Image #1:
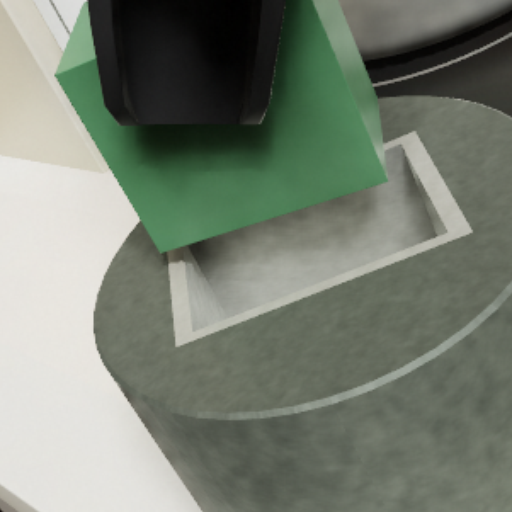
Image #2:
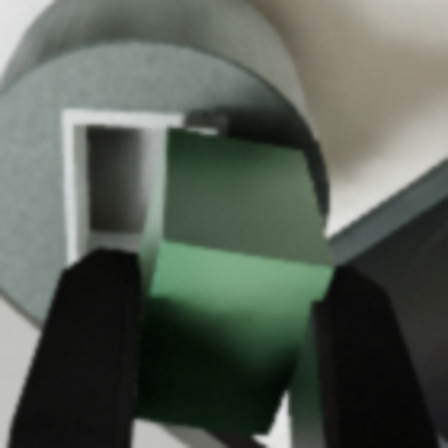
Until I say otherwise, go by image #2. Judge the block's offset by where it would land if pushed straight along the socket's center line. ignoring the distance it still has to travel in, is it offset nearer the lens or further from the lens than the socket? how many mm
nearer the lens, 1 mm
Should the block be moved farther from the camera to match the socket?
Yes
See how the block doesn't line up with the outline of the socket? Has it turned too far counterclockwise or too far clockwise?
clockwise
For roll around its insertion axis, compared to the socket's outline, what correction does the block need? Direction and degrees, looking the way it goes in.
Counterclockwise 9.7°
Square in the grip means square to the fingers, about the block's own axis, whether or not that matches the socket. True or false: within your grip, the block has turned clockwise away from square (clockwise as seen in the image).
True
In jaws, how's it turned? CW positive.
+7.0°
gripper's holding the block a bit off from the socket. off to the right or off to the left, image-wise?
to the right
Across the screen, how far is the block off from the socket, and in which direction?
14 mm to the right
